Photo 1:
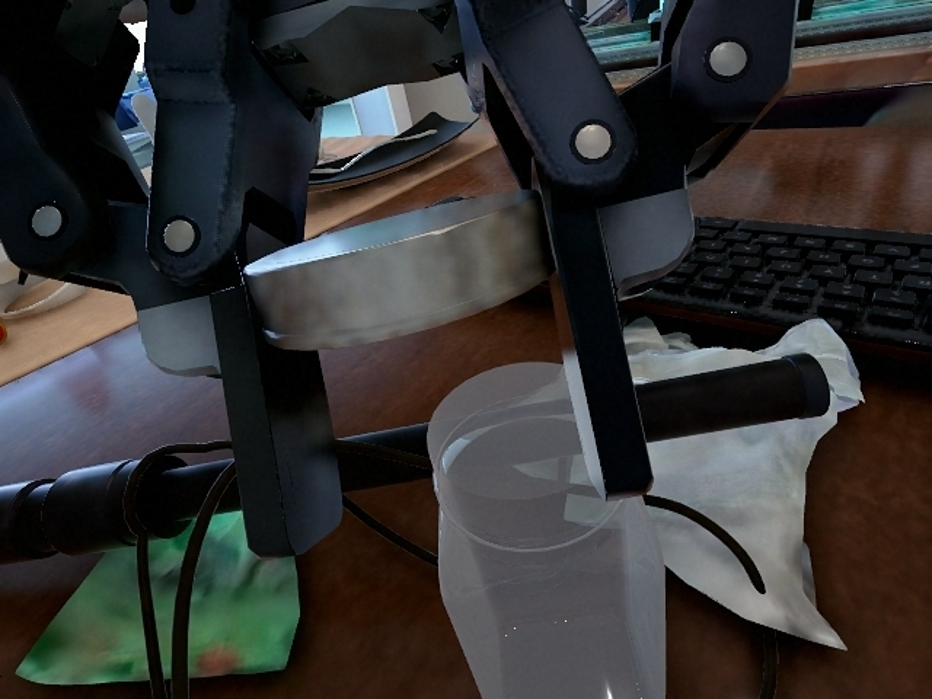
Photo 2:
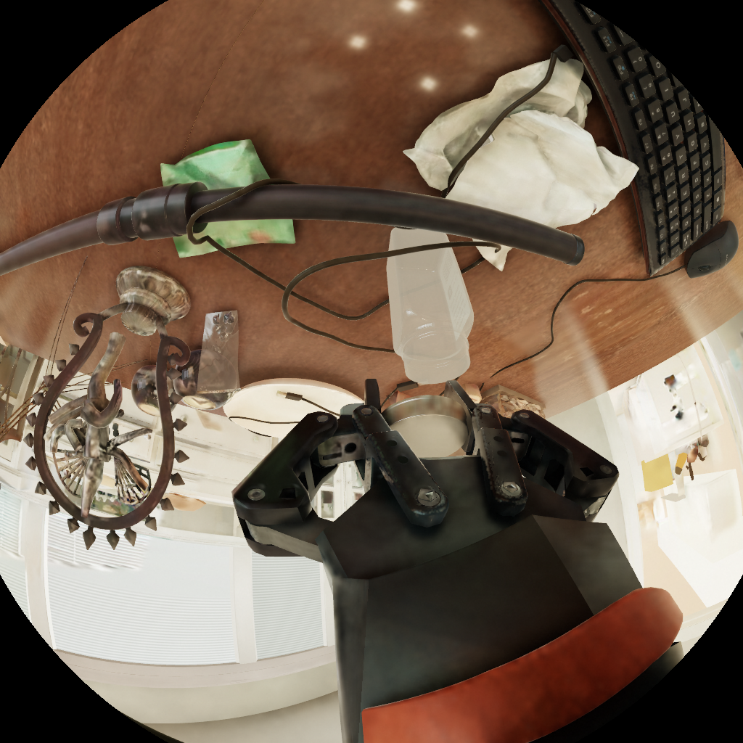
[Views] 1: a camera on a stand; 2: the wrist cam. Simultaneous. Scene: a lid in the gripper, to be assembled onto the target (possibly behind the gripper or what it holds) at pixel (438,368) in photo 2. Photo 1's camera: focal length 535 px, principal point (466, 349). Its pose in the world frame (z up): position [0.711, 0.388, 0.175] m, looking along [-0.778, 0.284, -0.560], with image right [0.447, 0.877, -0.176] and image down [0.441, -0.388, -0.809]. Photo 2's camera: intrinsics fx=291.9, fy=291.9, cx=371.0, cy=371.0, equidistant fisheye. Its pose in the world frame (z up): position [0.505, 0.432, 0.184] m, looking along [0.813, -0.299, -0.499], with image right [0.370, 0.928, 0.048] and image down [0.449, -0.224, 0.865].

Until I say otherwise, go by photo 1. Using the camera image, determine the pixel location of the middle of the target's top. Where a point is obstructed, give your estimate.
(522, 420)

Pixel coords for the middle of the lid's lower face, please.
(414, 293)

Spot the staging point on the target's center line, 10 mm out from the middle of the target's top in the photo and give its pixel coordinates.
(515, 378)

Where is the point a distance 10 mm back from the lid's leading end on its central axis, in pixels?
(396, 228)

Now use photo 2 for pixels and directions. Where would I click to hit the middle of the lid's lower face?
(421, 423)

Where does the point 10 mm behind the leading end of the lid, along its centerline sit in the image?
(423, 441)

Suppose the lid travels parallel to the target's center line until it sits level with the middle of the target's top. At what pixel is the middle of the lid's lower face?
(414, 370)

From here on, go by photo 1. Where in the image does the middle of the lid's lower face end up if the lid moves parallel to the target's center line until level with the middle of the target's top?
(452, 436)

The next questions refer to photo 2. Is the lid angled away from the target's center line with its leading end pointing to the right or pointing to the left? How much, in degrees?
Left, 2°

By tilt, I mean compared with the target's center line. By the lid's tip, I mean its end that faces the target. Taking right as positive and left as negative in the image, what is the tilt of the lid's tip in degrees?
-2°

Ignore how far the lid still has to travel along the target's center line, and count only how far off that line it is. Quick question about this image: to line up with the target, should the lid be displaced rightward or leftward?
It should be displaced rightward.

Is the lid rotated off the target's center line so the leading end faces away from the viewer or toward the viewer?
Away

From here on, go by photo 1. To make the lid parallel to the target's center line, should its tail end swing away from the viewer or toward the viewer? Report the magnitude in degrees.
Toward, 15°

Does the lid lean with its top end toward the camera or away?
away

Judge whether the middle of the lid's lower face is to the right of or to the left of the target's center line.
Left

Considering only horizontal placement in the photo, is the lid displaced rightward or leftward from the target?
It's displaced leftward.
